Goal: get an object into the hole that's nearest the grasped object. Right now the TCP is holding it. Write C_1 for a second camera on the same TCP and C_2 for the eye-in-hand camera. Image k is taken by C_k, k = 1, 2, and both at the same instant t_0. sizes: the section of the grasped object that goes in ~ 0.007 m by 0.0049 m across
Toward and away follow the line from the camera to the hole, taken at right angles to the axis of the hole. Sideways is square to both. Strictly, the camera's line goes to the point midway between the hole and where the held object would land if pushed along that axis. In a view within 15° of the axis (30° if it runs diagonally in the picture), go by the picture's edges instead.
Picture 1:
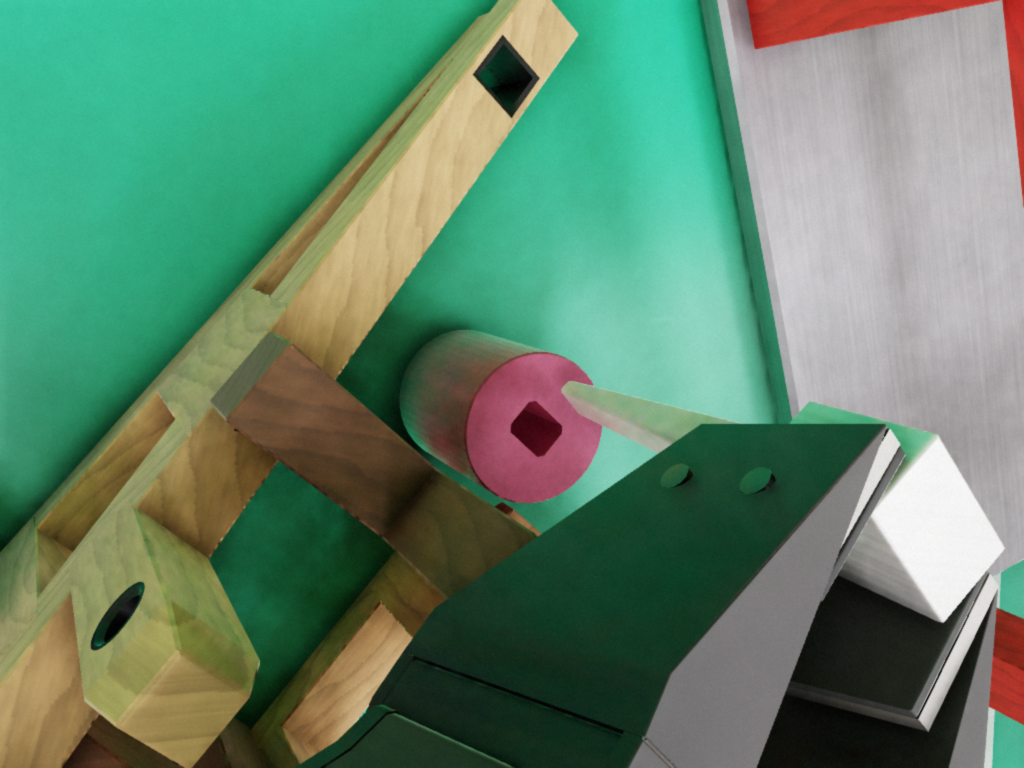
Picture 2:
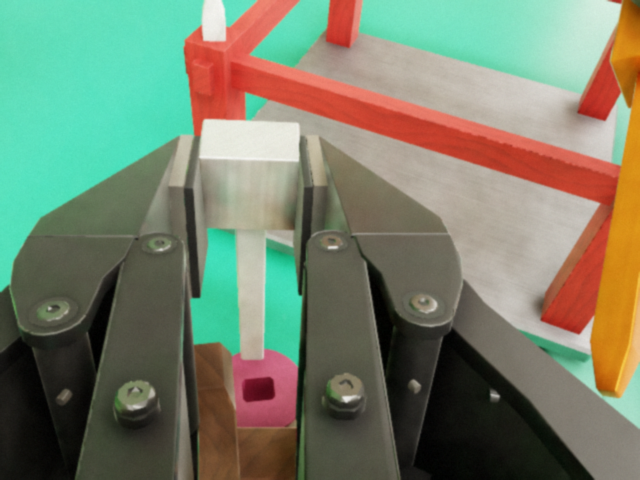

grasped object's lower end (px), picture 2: (252, 356)
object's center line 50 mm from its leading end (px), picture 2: (251, 253)
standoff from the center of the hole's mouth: 5.7 mm
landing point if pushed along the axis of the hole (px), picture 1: (559, 391)
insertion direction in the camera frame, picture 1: [-0.43, -0.16, 0.89]
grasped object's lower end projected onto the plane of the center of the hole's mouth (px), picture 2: (252, 365)
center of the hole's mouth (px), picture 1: (536, 429)
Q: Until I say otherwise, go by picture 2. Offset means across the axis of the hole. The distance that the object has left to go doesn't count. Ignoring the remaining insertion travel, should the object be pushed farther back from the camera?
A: No.
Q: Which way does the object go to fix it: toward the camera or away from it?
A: Toward the camera, 8.2 mm.
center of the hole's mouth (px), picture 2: (258, 389)
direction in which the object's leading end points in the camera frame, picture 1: [-0.43, -0.16, 0.89]
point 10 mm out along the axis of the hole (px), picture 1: (561, 440)
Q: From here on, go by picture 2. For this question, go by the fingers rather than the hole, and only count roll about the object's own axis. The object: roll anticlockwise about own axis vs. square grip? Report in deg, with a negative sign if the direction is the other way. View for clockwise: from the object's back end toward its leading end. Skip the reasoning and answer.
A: -2
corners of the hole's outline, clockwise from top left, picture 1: (532, 397), (565, 429), (540, 460), (507, 429)
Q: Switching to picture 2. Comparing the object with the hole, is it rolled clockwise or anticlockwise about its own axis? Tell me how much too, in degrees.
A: clockwise, 6°
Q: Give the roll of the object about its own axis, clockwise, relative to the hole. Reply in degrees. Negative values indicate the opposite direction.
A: 6
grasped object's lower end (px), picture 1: (573, 396)
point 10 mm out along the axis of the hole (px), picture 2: (258, 373)
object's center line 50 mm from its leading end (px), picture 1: (741, 458)
